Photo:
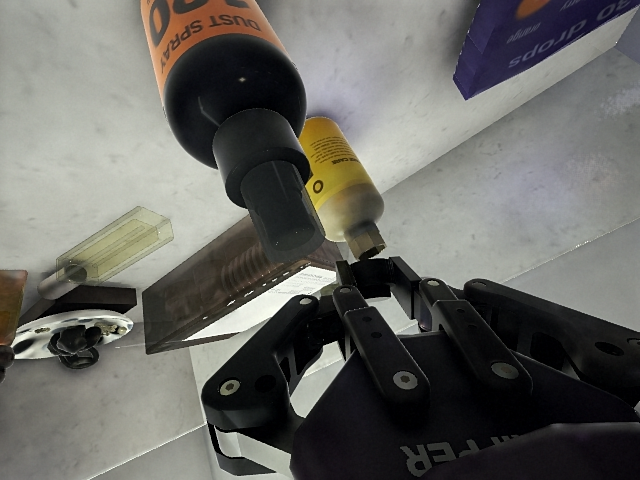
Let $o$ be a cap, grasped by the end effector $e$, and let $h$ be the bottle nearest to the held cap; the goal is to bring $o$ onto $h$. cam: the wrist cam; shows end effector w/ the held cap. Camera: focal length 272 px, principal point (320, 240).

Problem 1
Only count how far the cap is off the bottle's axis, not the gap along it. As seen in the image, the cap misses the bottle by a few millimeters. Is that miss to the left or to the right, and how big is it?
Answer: To the left, 5.1 mm
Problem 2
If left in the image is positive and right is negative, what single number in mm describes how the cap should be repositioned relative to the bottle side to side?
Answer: -5.1 mm
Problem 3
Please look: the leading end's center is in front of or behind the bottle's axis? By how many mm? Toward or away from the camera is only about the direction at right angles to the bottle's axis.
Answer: In front, 7.2 mm
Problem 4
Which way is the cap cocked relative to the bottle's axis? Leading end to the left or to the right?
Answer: Right
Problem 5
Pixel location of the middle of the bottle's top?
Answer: (371, 252)
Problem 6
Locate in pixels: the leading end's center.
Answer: (368, 265)
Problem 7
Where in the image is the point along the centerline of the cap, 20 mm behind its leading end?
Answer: (374, 299)
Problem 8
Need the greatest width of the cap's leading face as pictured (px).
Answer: 47 px
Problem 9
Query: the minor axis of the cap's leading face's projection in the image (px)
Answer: 12 px
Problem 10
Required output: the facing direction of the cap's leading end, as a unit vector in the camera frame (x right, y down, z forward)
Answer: [-0.10, -0.93, 0.36]
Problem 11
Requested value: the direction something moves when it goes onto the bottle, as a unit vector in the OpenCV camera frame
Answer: [-0.39, -0.83, 0.40]
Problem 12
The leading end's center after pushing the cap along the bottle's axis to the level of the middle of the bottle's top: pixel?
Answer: (362, 253)
